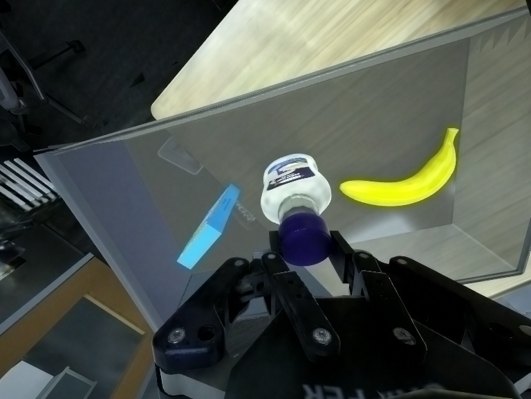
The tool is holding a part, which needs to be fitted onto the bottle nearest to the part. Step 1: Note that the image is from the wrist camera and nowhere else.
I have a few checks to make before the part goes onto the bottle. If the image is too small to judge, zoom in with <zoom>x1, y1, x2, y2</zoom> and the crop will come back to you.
<zoom>240, 180, 340, 280</zoom>
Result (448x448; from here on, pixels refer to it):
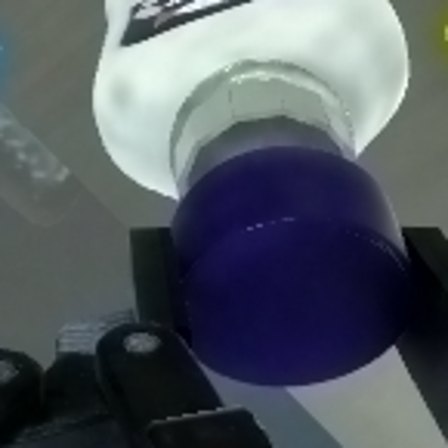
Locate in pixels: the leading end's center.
[278, 235]
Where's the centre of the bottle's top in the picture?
[269, 192]
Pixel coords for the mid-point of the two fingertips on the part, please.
[279, 275]
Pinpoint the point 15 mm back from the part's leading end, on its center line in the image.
[291, 299]
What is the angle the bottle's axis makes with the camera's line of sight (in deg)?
32°
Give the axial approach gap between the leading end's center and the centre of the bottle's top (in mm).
18 mm
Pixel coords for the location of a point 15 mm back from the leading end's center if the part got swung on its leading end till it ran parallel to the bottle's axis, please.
[289, 286]
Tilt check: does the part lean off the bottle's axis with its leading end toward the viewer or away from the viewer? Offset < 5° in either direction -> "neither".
toward
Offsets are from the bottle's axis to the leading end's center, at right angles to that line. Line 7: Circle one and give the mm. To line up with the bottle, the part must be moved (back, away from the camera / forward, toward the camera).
Back, away from the camera, 2 mm
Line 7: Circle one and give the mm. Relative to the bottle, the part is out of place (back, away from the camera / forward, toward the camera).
Forward, toward the camera, 2 mm
